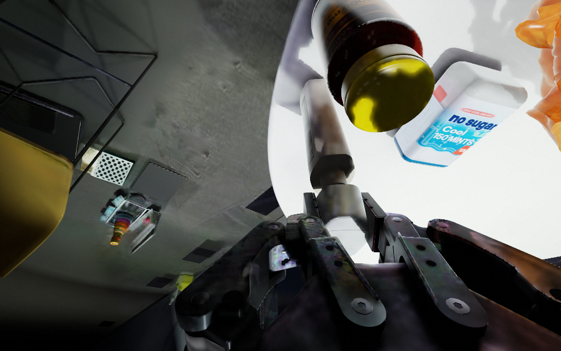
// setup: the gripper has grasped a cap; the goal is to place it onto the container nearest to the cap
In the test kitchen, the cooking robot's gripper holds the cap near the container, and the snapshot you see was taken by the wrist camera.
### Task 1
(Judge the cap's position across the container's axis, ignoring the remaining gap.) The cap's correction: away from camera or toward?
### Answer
Away from the camera.
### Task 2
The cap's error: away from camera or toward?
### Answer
Toward the camera.
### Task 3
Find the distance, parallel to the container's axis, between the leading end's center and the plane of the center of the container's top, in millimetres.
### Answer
14.9 mm
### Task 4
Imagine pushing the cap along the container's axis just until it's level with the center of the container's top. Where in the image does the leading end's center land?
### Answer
(332,189)
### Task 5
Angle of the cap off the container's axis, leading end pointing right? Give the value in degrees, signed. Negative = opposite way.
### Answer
1
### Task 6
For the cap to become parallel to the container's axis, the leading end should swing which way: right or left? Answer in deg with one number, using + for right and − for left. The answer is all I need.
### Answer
-1
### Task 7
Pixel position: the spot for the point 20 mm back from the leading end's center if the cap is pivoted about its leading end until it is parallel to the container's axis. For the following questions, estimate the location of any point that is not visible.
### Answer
(343,236)
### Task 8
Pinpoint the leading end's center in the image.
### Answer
(336,207)
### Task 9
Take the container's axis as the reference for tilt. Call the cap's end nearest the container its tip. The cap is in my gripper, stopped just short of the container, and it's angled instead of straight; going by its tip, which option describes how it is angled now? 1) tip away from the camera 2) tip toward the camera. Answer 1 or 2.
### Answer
1
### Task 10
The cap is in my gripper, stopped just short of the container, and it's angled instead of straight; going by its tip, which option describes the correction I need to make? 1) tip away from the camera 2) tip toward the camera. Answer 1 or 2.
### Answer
2
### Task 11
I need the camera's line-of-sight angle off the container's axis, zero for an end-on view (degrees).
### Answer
56°
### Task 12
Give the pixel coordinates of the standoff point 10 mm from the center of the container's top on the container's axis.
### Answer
(338,202)
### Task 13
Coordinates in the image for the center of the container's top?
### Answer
(335,190)
